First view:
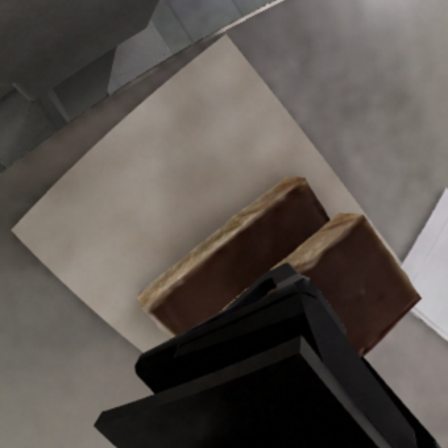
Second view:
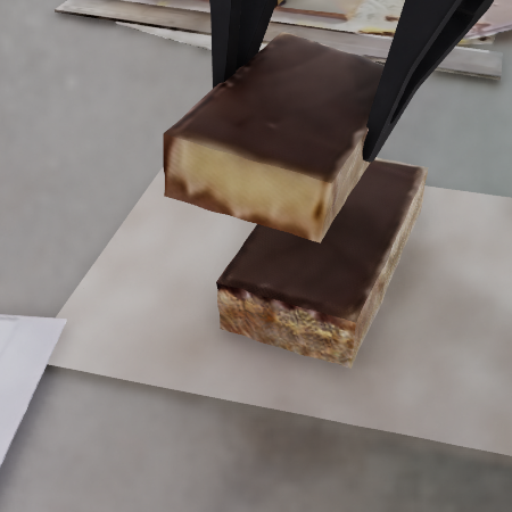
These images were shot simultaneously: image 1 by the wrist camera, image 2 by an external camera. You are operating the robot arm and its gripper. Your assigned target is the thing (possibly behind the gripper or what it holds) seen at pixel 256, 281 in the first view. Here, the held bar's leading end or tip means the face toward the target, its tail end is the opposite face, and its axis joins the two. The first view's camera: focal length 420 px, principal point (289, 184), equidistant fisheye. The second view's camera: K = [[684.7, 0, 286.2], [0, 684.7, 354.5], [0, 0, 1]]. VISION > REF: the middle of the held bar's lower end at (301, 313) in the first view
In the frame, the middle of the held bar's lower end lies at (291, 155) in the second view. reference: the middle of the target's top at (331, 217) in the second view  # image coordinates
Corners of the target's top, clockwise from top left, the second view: (316, 142), (427, 165), (352, 319), (213, 281)
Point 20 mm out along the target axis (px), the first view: (271, 292)
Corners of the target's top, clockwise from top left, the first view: (142, 310), (307, 179), (352, 254), (206, 379)
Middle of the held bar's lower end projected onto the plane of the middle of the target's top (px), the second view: (290, 214)
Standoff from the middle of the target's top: 26.7 mm
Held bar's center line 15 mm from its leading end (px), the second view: (296, 118)

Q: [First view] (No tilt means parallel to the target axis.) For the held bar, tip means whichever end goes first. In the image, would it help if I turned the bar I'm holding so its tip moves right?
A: No

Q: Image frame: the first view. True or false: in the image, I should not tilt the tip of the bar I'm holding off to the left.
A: False

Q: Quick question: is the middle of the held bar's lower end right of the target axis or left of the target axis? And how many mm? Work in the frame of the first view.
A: 12.6 mm right

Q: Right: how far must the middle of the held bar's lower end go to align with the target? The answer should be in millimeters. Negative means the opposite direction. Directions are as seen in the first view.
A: -12.6

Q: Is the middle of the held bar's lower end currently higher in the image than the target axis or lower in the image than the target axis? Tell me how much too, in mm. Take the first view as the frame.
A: 11.1 mm lower

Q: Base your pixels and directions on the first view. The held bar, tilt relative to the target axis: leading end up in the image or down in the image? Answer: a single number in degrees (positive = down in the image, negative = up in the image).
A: +4

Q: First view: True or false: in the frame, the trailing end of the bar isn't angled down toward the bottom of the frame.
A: True
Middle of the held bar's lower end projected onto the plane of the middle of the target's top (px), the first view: (278, 298)
